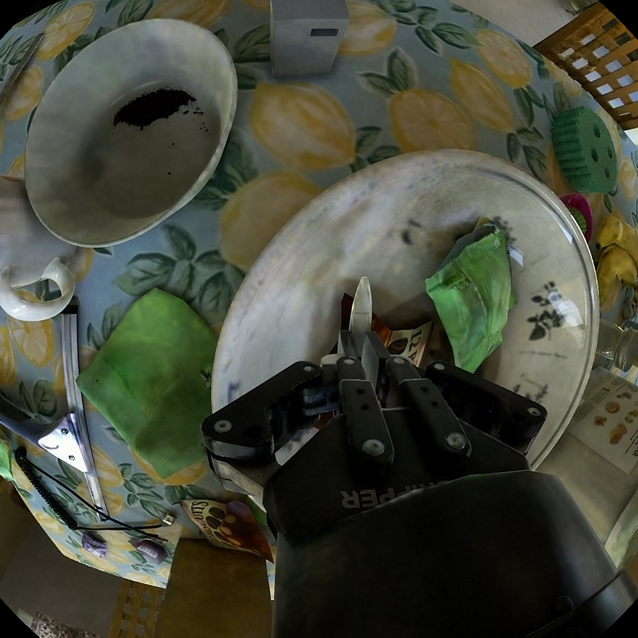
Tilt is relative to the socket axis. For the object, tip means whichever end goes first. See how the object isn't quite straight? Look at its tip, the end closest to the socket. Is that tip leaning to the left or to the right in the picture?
Right
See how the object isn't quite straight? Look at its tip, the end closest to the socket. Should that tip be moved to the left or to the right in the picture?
Left
